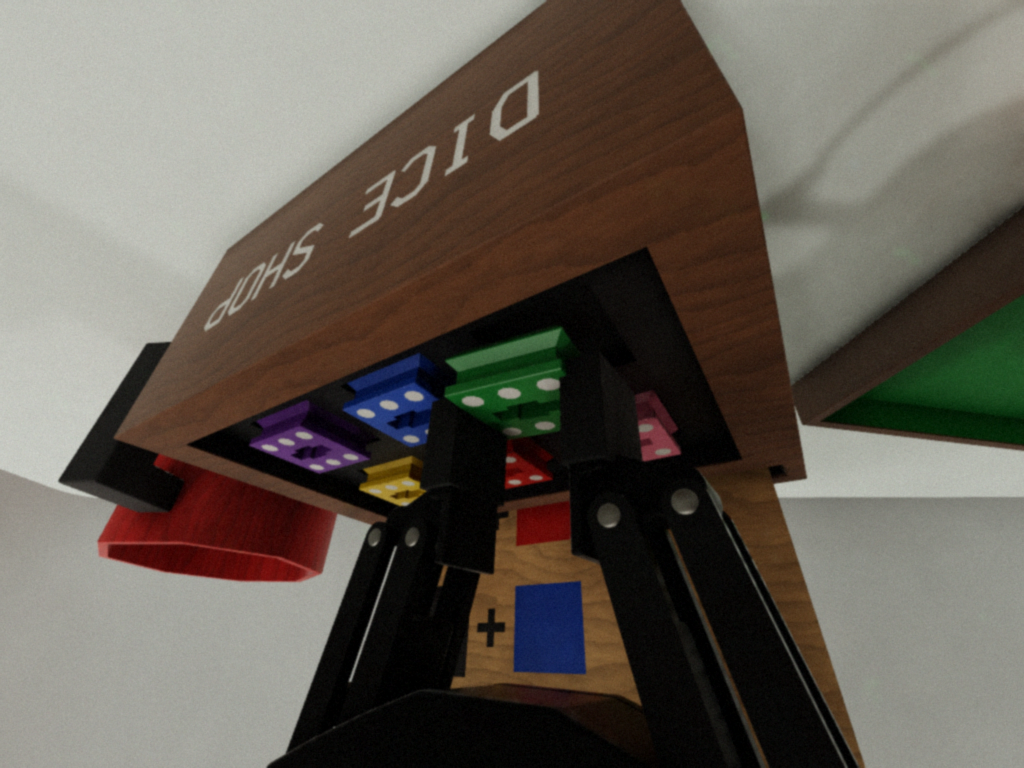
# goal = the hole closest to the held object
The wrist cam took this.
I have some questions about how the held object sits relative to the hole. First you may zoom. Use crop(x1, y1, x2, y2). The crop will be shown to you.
crop(400, 120, 750, 470)
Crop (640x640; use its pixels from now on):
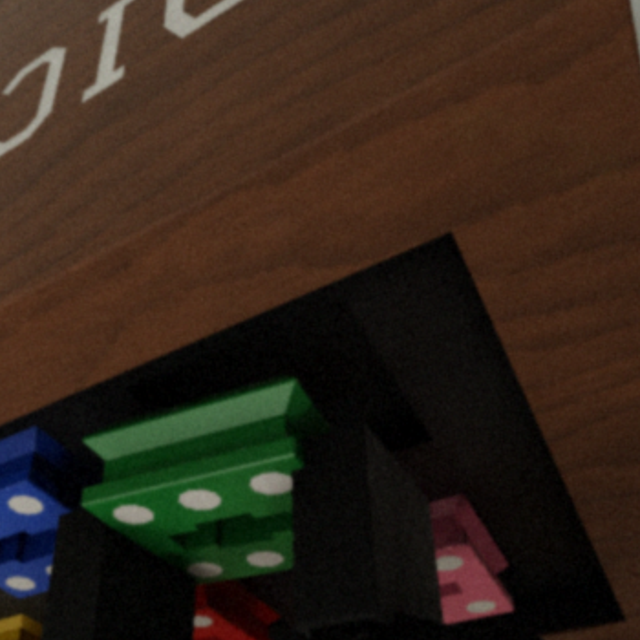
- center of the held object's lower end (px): [236, 449]
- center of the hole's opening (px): [284, 415]
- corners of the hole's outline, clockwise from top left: [122, 388], [342, 296], [434, 440], [242, 499]
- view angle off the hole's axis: 51 degrees
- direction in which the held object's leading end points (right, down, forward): [0.04, -0.87, 0.49]
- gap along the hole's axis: 5 mm
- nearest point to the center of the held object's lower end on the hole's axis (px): [285, 446]
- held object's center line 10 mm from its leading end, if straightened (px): [235, 520]
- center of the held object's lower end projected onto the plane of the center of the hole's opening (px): [236, 417]
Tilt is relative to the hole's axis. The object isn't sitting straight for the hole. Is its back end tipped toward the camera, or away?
Away
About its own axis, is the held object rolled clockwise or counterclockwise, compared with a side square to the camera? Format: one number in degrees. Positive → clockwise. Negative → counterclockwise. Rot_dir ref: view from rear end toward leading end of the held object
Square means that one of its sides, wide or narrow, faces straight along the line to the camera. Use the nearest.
-27
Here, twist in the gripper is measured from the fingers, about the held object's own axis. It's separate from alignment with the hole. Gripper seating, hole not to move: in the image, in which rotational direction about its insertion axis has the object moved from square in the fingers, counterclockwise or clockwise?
Clockwise
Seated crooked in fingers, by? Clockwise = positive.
+5°
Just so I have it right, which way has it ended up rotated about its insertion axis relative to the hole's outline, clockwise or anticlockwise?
Clockwise
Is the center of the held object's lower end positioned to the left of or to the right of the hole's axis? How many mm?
left, 6 mm
